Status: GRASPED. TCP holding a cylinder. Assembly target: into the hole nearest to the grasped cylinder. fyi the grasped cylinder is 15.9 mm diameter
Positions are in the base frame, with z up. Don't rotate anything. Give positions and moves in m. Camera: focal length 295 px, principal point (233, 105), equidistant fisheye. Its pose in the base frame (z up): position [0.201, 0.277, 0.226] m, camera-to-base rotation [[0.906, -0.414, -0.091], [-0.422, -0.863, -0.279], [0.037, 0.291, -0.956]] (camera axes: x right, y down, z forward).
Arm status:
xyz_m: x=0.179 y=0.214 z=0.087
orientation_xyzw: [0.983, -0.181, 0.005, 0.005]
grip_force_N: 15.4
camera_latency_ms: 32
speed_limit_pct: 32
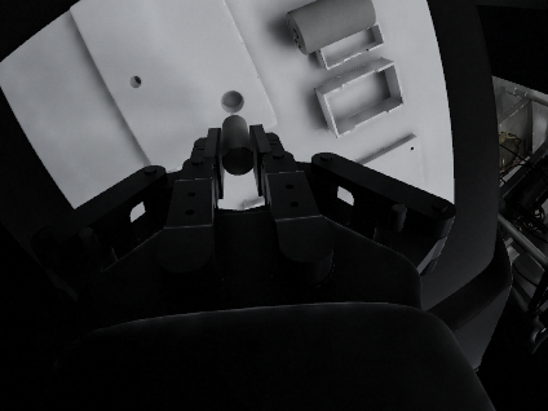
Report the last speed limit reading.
32%
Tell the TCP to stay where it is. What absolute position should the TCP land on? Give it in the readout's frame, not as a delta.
x=0.179 y=0.214 z=0.087
